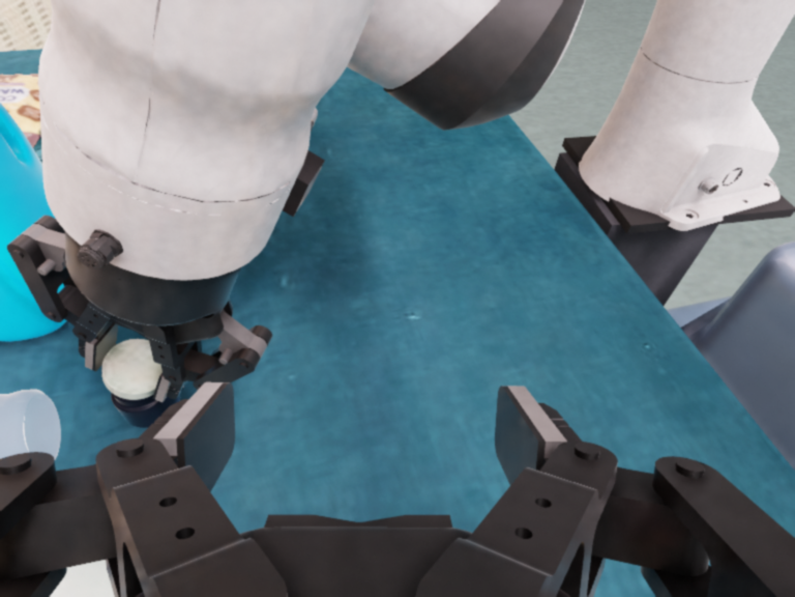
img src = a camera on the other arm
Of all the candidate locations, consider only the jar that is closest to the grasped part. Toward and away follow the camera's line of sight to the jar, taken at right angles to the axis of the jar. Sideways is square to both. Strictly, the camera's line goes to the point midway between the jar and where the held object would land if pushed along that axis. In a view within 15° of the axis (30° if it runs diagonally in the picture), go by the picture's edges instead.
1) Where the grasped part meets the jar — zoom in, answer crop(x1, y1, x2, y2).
crop(80, 310, 190, 420)
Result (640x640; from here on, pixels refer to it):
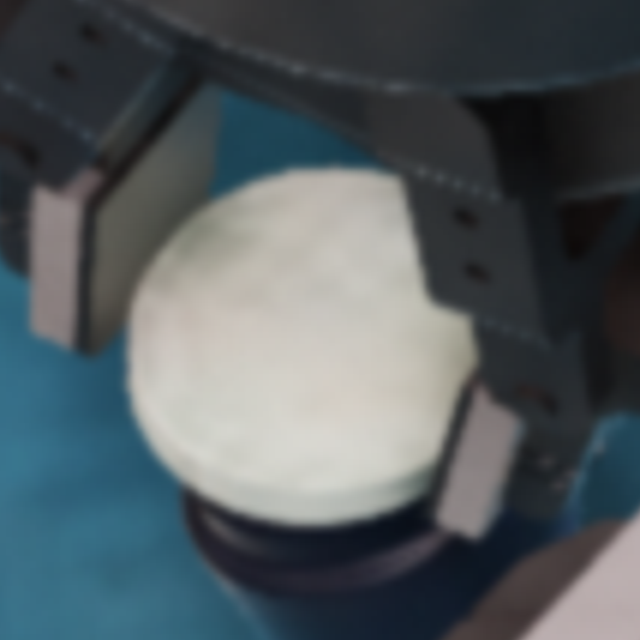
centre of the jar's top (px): (329, 400)
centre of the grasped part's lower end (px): (326, 360)
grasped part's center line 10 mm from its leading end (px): (331, 325)
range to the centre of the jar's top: 39.6 cm
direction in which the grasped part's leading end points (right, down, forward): [-0.44, 0.50, 0.74]
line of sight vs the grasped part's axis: 23°
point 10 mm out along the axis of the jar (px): (300, 353)
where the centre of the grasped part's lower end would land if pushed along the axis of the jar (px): (354, 406)

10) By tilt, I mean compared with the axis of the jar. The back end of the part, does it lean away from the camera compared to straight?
No

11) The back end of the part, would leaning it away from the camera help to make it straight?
Yes

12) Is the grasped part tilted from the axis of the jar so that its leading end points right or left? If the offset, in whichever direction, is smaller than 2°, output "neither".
left
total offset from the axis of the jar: 3 mm
